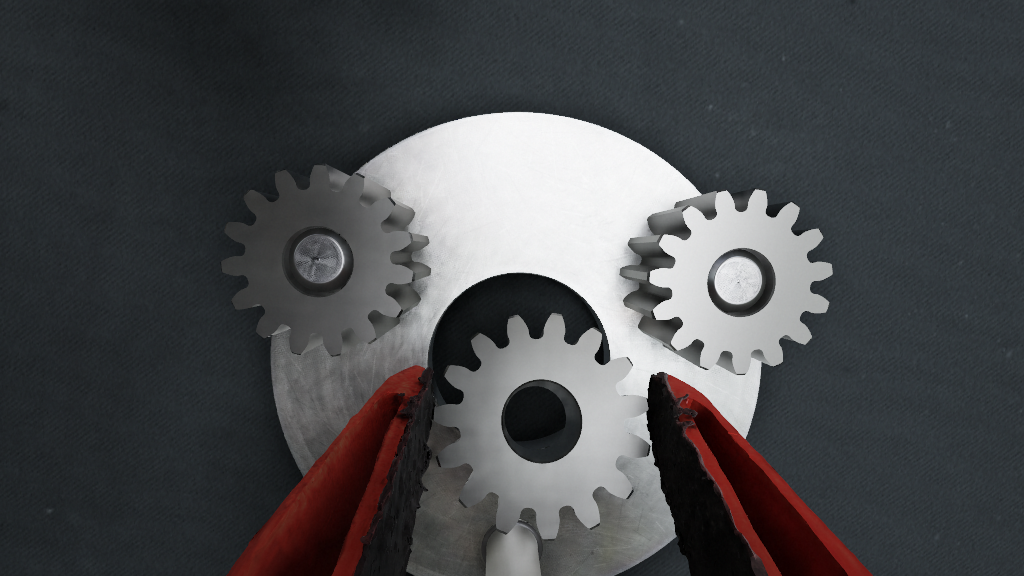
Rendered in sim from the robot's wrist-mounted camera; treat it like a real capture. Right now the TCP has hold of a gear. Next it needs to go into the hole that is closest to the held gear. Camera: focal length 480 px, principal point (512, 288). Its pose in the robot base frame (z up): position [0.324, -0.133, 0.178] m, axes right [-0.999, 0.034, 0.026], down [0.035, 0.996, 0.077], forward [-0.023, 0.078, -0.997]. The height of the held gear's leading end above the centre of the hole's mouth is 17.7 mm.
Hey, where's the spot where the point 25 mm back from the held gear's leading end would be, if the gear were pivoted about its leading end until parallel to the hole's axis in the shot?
(544, 462)
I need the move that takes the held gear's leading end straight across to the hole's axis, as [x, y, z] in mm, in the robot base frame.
[2.8, -9.2, 0.0]
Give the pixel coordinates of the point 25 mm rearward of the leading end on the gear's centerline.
(541, 420)
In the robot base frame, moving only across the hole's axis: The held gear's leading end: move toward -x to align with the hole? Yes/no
No
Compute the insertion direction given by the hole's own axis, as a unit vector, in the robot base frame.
[0.00, 0.00, -1.00]
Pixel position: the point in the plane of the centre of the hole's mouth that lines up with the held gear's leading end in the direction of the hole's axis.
(530, 395)
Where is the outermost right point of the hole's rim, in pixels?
(608, 346)
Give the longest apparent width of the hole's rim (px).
182 px
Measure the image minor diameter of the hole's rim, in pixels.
177 px
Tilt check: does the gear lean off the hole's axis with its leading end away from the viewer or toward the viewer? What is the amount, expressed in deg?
Away, 18°
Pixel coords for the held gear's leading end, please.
(535, 417)
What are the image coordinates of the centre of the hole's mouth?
(519, 363)
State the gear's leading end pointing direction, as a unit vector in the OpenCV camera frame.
[0.00, 0.24, 0.97]
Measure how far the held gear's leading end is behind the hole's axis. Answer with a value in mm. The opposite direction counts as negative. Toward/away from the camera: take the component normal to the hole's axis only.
9.5
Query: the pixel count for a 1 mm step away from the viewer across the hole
3.5
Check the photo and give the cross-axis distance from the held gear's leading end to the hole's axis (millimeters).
9.6 mm
